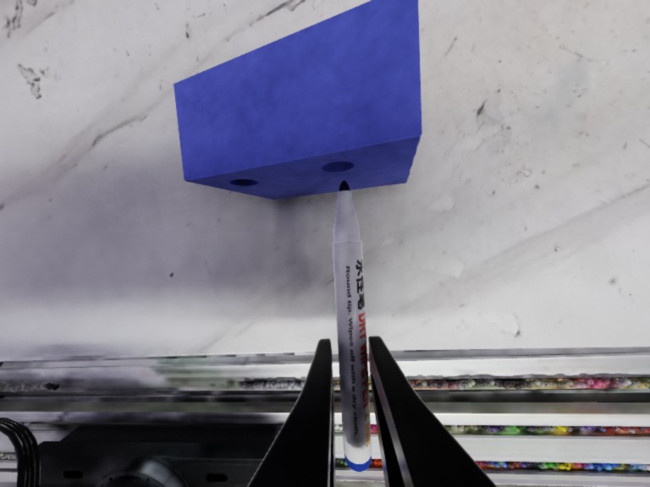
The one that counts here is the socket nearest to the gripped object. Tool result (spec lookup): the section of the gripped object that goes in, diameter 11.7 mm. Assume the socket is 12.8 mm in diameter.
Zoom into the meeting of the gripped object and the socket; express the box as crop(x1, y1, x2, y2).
crop(270, 150, 420, 300)
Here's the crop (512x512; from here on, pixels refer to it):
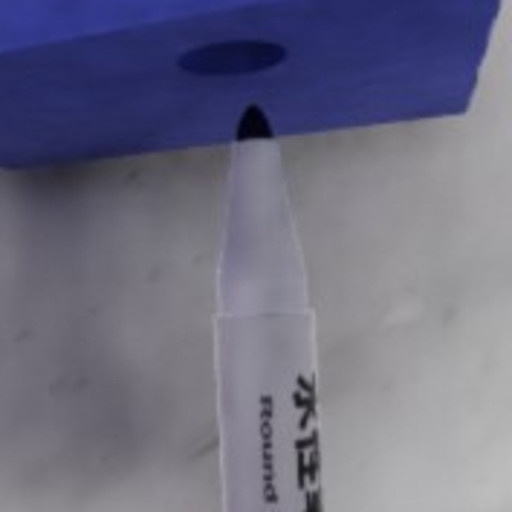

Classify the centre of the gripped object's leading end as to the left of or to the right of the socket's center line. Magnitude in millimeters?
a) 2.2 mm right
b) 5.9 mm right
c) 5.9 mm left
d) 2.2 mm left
a

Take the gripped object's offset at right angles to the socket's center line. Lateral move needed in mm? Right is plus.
-2.2 mm

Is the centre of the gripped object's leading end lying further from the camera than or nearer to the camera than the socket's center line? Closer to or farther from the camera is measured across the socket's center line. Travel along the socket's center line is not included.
further

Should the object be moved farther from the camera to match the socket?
No

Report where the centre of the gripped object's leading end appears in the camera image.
(252, 104)

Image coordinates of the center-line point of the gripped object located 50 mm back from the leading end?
(272, 486)

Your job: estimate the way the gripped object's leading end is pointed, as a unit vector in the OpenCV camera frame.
[-0.06, -1.00, -0.04]

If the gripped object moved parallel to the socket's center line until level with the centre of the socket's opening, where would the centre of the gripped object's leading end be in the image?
(251, 79)
